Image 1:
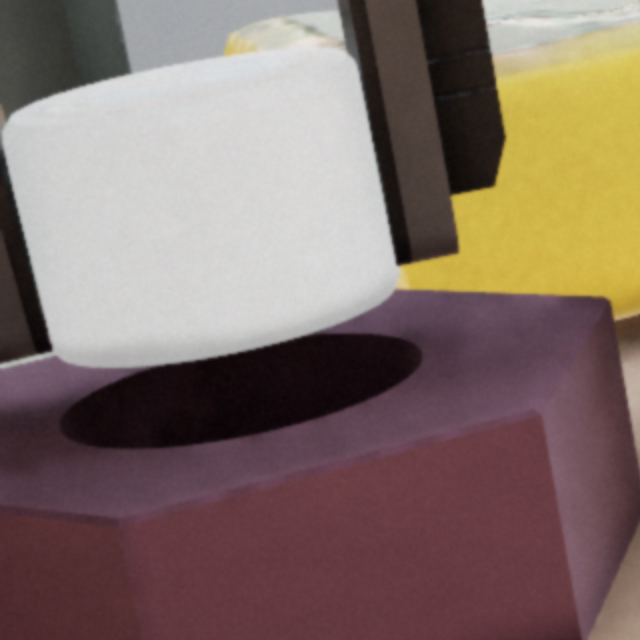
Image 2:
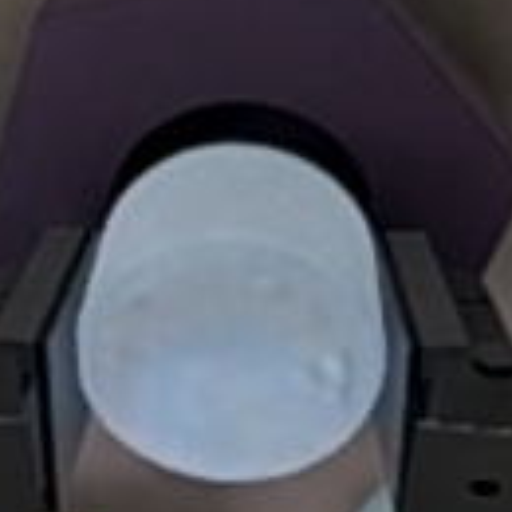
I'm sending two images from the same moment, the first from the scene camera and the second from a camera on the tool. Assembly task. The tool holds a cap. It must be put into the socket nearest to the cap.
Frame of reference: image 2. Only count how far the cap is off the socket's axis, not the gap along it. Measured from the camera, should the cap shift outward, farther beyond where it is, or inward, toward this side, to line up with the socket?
Inward

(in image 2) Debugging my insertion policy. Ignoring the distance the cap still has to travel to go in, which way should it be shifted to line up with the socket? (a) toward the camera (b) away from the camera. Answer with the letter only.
a
